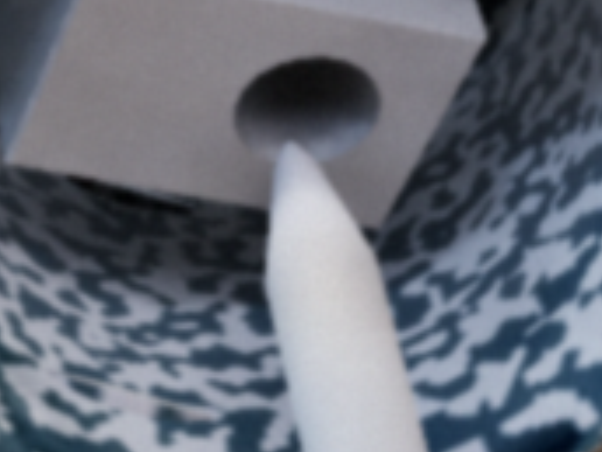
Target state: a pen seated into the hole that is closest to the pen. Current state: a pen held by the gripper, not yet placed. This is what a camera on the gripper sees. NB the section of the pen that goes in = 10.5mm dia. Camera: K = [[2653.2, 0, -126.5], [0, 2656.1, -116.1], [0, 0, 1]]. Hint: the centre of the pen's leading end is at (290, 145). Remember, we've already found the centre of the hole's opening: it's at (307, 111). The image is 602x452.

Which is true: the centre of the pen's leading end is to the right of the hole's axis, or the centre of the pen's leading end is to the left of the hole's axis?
Left

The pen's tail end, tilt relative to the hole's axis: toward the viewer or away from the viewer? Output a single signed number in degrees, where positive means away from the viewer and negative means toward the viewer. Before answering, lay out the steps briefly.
If it were straight, the pen would be seen about 46° from end-on
It's seen about 50° from end-on
Its tail end leans 50 - 46 = 4° away from the viewer, so its leading end points toward the viewer
Final answer: +4

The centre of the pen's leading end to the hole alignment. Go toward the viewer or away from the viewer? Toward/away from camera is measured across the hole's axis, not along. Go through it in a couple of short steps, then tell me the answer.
Leading end at (290, 145), hole at (307, 111)
Gap along the axis ≈ 1.1 mm
Pushed straight in, it lands at (288, 137)
Its miss has a component of 21.6 px away from the viewer
Scale that way ≈ 7.32 px/mm
Offset = 21.6 / 7.32 = 3.0 mm
Final answer: Toward
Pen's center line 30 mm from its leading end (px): (351, 397)
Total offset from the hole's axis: 3.8 mm
